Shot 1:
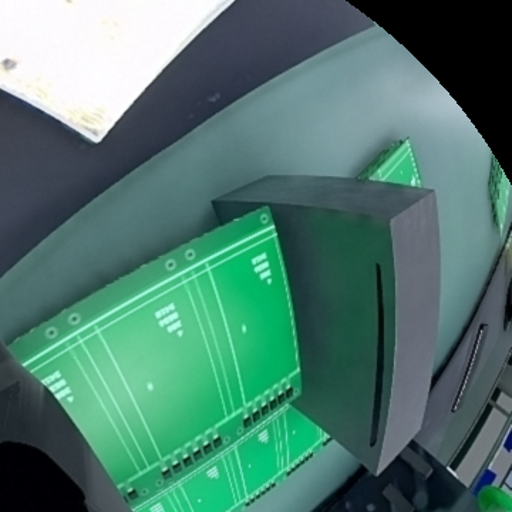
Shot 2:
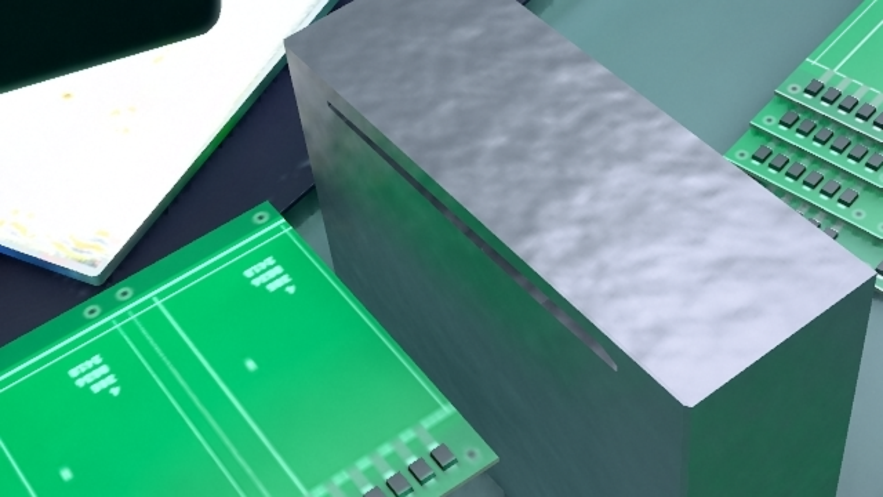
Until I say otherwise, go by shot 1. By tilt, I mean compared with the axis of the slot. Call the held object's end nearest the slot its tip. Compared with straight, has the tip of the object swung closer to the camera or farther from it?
farther
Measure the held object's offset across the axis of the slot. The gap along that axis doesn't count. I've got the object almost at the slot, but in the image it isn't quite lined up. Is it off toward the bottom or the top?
top
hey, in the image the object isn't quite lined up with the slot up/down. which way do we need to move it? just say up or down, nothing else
down
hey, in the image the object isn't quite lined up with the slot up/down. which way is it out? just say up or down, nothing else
up
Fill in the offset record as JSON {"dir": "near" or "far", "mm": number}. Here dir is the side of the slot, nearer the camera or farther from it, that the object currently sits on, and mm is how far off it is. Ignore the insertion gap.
{"dir": "far", "mm": 9.6}
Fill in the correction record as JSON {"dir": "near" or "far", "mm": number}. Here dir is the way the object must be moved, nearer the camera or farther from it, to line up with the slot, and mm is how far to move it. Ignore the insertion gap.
{"dir": "near", "mm": 9.6}
